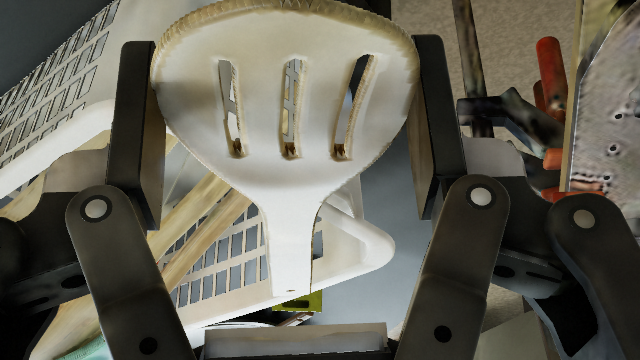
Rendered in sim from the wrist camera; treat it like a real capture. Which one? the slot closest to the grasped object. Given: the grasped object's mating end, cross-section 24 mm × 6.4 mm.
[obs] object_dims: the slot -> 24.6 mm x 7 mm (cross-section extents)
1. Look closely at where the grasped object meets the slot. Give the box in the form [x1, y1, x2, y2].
[250, 240, 350, 340]
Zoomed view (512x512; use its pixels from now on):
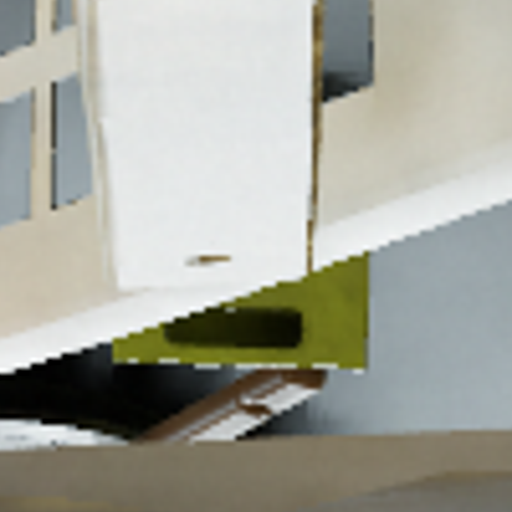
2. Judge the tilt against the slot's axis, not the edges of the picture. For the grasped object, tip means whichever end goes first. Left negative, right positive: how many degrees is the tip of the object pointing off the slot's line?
-2°
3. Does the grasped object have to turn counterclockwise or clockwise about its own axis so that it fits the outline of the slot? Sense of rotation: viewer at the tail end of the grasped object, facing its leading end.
Clockwise
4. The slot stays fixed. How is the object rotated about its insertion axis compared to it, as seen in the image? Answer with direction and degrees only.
counterclockwise 5 degrees
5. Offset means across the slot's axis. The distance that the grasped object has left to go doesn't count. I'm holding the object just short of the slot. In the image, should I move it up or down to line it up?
down
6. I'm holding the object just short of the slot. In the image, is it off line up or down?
up
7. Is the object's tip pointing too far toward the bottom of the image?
Yes
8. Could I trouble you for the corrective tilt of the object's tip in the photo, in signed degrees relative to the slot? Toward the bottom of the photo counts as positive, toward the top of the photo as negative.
-8°
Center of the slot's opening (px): [233, 327]
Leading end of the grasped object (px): [206, 259]
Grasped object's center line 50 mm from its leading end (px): [210, 175]
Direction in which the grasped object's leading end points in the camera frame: [-0.05, 0.32, 0.95]
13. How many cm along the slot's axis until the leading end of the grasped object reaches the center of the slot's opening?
Hard to tell when looking along the axis: roughly 17 to 23.6 cm. A look from the side would settle it.
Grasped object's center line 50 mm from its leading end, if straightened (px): [194, 247]
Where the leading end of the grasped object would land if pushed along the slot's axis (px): [237, 292]
